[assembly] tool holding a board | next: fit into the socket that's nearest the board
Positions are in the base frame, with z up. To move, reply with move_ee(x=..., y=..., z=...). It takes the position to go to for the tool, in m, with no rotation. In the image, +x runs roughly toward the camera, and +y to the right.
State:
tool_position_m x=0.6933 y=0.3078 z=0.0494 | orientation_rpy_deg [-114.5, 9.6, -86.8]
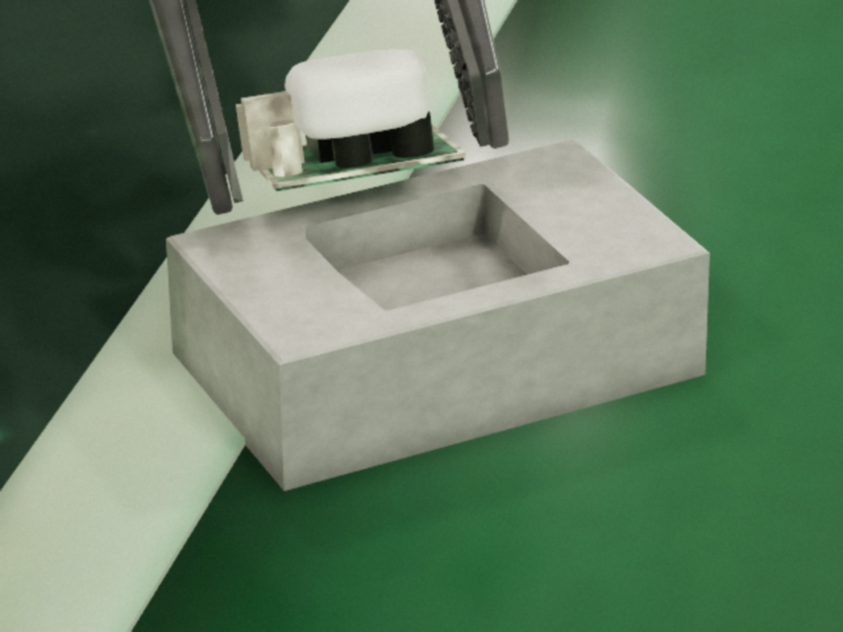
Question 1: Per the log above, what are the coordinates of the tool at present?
x=0.6933 y=0.3078 z=0.0494
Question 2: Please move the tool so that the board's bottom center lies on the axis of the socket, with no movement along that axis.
move_ee(x=0.7183, y=0.3224, z=0.0494)
